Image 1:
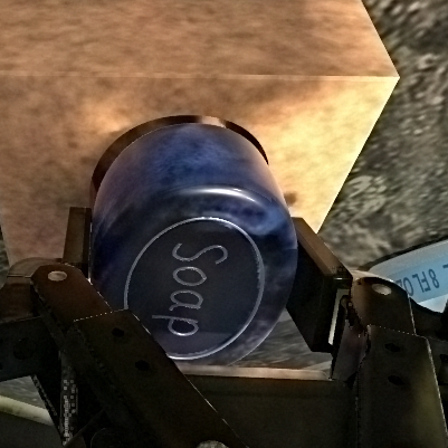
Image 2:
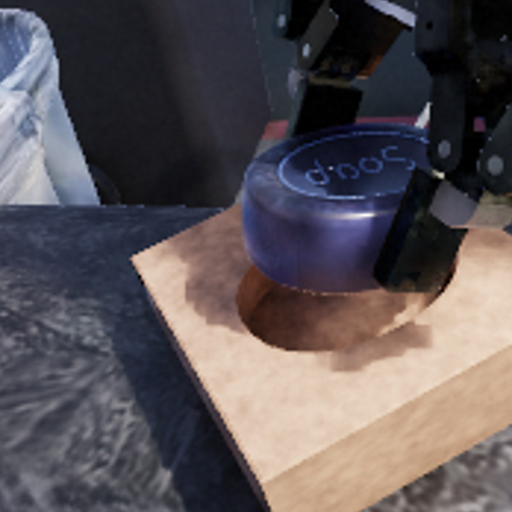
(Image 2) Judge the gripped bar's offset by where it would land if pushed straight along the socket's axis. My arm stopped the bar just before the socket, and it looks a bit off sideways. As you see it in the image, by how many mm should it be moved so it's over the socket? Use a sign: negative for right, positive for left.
+4.8 mm
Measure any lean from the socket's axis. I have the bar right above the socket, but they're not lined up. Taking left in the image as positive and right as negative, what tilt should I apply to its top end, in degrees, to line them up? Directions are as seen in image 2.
13°
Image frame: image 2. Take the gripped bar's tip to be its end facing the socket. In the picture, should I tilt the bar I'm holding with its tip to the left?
No
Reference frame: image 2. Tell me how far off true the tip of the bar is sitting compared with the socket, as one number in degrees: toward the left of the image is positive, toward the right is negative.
13°
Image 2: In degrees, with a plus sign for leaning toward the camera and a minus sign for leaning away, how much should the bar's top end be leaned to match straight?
+6°
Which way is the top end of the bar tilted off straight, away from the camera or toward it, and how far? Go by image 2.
Away from the camera, 6 degrees
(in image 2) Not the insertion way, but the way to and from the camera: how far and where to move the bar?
2.6 mm closer to the camera
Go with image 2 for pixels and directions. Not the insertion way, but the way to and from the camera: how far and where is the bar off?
2.6 mm too far from the camera
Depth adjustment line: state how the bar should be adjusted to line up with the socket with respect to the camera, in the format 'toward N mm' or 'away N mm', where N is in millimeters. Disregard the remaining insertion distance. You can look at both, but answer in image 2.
toward 2.6 mm
